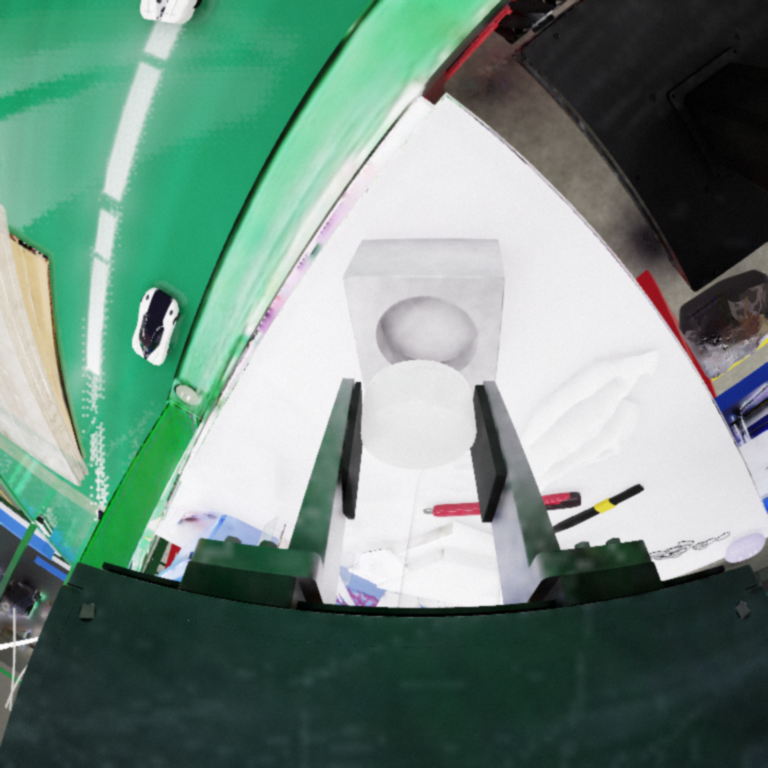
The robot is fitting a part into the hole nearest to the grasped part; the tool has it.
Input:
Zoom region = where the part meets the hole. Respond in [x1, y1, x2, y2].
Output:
[340, 240, 560, 460]
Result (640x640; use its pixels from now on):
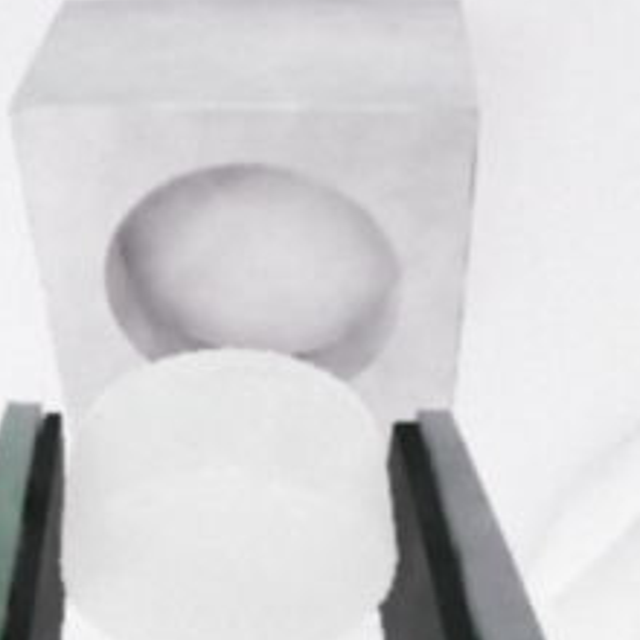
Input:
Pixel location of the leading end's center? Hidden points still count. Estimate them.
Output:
(225, 461)
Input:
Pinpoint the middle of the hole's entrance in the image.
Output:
(252, 292)
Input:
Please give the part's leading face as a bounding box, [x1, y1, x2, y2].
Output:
[70, 346, 380, 555]
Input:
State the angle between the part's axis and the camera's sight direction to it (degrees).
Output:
48
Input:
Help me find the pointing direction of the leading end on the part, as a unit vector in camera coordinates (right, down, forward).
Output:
[0.03, -0.72, 0.69]
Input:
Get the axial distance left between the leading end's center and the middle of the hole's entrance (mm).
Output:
31.1
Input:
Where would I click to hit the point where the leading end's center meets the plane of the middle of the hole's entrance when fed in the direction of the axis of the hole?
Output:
(249, 304)
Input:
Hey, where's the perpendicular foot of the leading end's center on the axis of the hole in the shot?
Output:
(229, 448)
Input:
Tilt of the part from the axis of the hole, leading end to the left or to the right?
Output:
Left
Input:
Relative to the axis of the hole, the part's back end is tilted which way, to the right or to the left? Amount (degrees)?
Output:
8° right
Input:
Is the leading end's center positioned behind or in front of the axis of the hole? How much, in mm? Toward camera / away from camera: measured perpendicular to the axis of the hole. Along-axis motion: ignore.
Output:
2.4 mm behind
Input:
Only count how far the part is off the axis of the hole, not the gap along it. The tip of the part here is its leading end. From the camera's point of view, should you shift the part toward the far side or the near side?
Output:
The near side
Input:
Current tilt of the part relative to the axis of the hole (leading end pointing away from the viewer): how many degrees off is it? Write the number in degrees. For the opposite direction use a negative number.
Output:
-1
